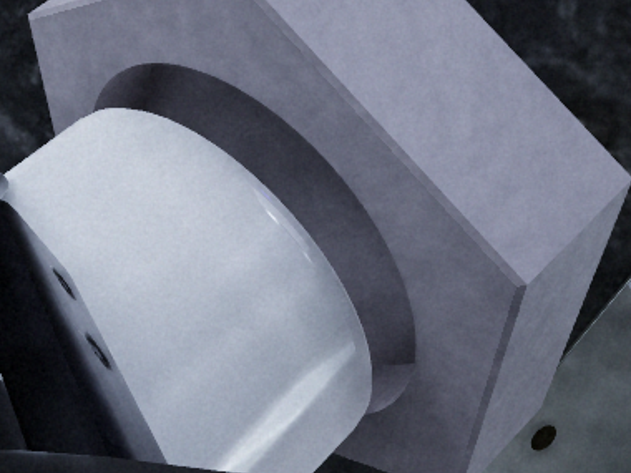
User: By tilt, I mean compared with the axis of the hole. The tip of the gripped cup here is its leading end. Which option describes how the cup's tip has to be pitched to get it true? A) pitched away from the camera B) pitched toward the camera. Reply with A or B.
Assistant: A
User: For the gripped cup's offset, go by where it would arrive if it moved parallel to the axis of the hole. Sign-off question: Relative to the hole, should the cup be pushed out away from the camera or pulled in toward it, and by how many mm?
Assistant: In toward the camera, 1.7 mm
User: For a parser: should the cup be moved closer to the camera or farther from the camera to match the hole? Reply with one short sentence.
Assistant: It should be moved closer to the camera.
